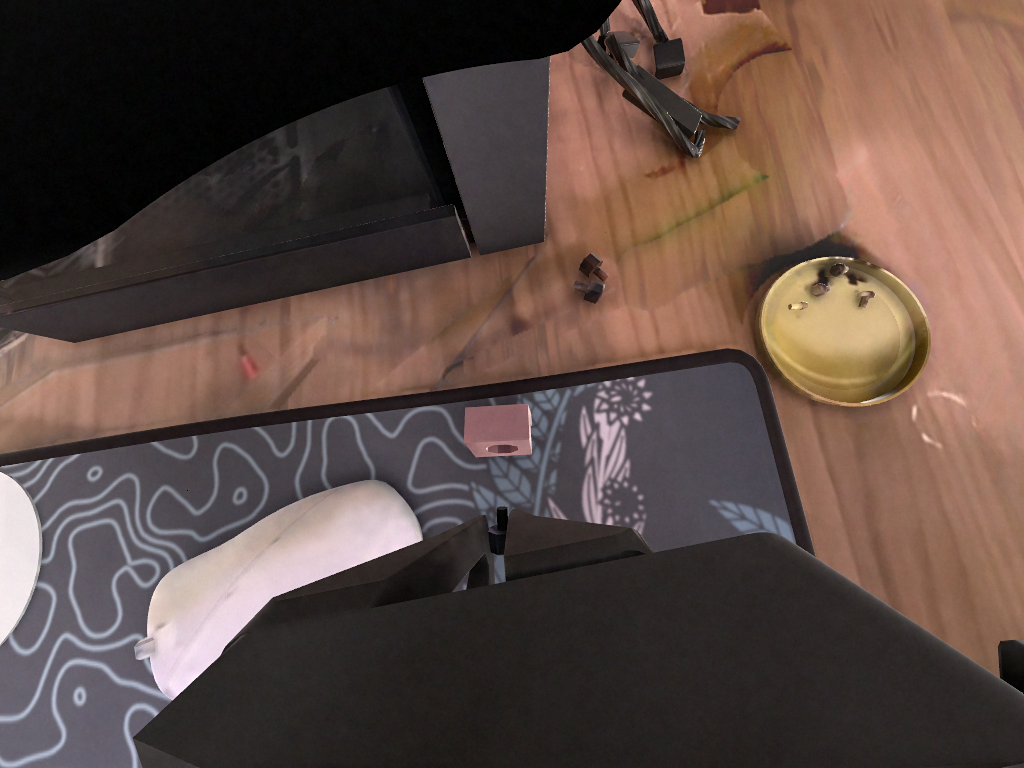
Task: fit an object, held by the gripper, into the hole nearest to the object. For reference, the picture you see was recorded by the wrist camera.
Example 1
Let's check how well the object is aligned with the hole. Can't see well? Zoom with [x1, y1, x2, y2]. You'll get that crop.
[440, 400, 610, 570]
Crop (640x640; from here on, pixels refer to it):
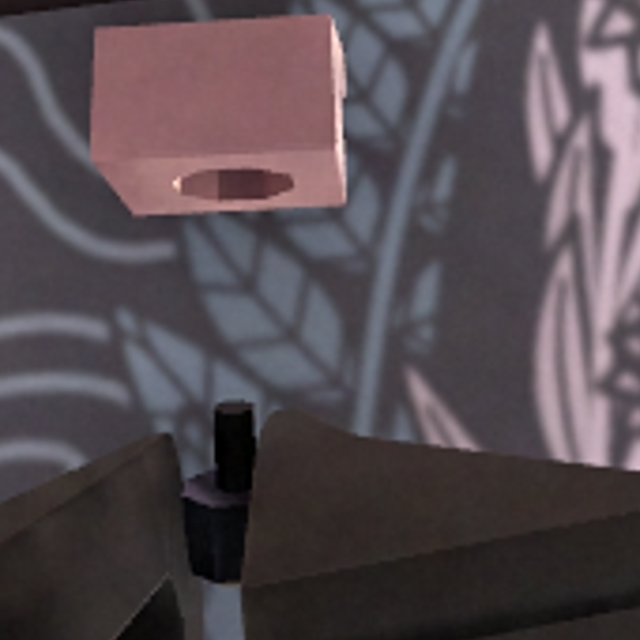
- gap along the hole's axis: 18.5 mm
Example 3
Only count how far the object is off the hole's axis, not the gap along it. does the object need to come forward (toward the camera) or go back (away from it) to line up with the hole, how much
forward, 7.8 mm
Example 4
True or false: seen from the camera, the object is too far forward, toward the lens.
False
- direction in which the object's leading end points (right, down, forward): [-0.04, -1.00, 0.07]
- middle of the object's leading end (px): [233, 406]
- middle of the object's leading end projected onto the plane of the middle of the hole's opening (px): [231, 207]
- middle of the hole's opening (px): [234, 185]
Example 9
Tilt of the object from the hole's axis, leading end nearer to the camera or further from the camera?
nearer
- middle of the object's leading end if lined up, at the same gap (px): [237, 396]
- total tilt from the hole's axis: 23°
